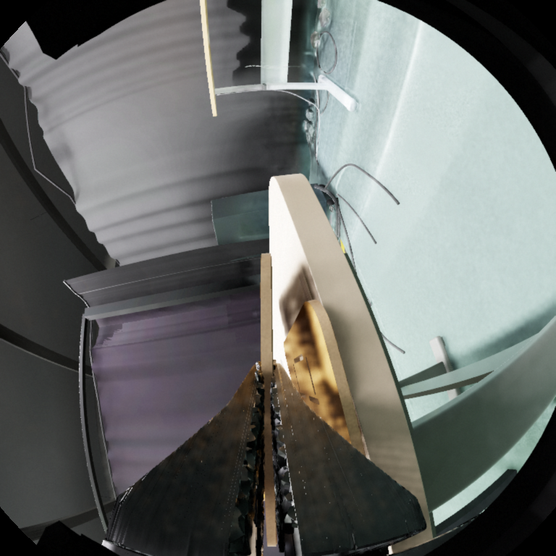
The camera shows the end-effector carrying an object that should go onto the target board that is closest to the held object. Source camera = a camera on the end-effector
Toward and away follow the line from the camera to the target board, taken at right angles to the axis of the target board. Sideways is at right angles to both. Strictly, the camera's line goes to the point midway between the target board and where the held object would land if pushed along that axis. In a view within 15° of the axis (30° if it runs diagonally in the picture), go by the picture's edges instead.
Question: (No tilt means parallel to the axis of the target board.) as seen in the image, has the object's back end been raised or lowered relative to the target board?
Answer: it's been raised.

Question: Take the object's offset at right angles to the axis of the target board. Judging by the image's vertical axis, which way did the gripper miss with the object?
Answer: Up

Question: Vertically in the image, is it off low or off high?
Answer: High

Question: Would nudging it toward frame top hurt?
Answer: Yes
